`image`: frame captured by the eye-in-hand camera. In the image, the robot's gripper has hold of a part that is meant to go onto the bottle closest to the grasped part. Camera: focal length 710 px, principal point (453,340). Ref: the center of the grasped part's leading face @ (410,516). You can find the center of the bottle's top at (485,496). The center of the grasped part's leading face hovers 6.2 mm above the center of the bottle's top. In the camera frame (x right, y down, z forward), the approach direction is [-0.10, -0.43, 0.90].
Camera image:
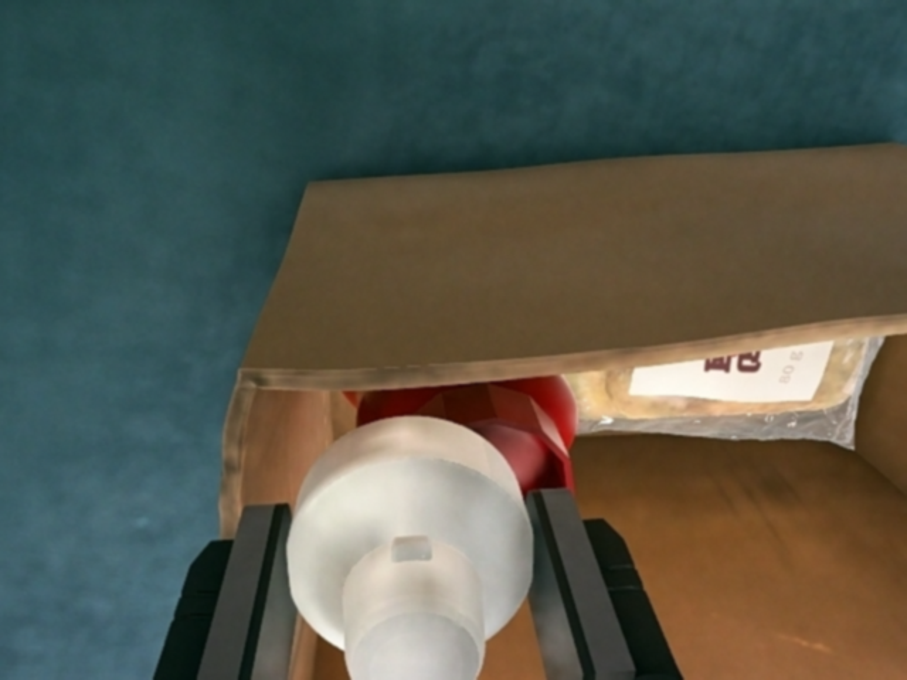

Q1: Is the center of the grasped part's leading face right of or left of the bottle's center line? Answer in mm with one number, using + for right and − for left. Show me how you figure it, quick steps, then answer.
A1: Leading end at (410,516), bottle at (485,496)
Gap along the axis ≈ 6.2 mm
Pushed straight on, it lands at (408,495)
Its miss has a component of 76.0 px left
Scale that way ≈ 5.18 px/mm
Offset = 76.0 / 5.18 = 14.7 mm
Answer: -14.7

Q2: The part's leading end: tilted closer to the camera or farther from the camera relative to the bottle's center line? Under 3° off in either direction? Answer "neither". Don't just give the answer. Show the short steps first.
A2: Leading end at (410,516)
30 mm back along its center line: (414,634)
If it were straight, that would be at (420,649)
The difference has a component of 14.9 px closer to the camera
At about 4.96 px/mm, that's 14.9 / 4.96 = 3.0 mm
Its tail end leans asin(3.0 / 30) = 6° that way, so its leading end points farther from the camera
Answer: farther

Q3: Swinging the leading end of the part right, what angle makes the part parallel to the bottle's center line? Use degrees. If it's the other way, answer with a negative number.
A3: -1

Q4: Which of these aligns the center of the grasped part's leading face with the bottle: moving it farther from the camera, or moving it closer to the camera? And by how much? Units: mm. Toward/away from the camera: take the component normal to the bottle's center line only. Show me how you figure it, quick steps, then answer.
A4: Leading end at (410,516), bottle at (485,496)
Gap along the axis ≈ 6.2 mm
Pushed straight on, it lands at (408,495)
Its miss has a component of 13.3 px closer to the camera
Scale that way ≈ 4.17 px/mm
Offset = 13.3 / 4.17 = 3.2 mm
Answer: 3.2 mm farther
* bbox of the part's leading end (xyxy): [296, 414, 521, 608]
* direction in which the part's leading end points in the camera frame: [-0.08, -0.34, 0.94]
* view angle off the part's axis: 34°
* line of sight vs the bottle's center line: 39°
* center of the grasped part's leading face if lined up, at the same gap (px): (490,517)
